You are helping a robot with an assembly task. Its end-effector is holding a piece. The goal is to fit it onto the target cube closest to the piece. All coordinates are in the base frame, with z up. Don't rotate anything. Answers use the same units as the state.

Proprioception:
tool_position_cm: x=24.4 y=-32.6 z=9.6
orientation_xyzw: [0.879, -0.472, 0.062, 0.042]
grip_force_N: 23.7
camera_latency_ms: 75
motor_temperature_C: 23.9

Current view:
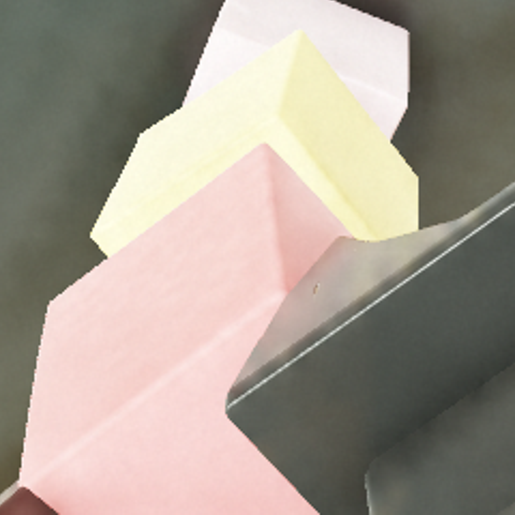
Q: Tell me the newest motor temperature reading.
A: 23.9 C

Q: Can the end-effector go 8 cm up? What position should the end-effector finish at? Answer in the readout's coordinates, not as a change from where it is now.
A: x=24.4 y=-32.6 z=17.6
